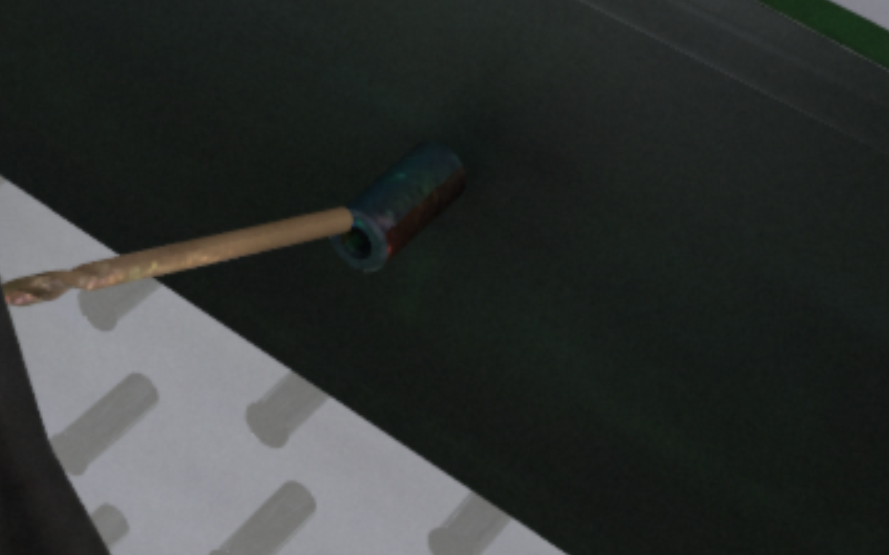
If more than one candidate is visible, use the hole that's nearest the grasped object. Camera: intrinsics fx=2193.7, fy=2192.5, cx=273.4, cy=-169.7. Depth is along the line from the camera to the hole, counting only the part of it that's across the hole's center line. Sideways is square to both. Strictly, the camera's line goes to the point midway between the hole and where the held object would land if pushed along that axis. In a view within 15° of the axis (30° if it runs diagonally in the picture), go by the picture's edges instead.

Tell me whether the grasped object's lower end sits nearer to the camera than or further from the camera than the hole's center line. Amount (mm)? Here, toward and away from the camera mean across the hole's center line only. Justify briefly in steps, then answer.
Leading end at (345, 219), hole at (356, 242)
Gap along the axis ≈ 1.8 mm
Pushed straight in, it lands at (355, 210)
Its miss has a component of 20.8 px nearer to the camera
Scale that way ≈ 7.65 px/mm
Offset = 20.8 / 7.65 = 2.7 mm
Answer: nearer, 2.7 mm
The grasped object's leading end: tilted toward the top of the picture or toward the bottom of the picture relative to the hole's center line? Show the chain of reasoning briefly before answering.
Leading end at (345, 219)
30 mm back along its center line: (86, 278)
If it were straight, that would be at (141, 394)
The difference has a component of 124.2 px toward the top of the picture
At about 12.48 px/mm, that's 124.2 / 12.48 = 10.0 mm
Its rear end leans asin(10.0 / 30) = 19° that way, so its leading end points toward the bottom of the picture
Answer: down
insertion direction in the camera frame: [0.57, -0.34, 0.75]
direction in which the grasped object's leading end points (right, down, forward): [0.72, -0.04, 0.69]
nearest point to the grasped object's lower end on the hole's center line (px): (345, 252)
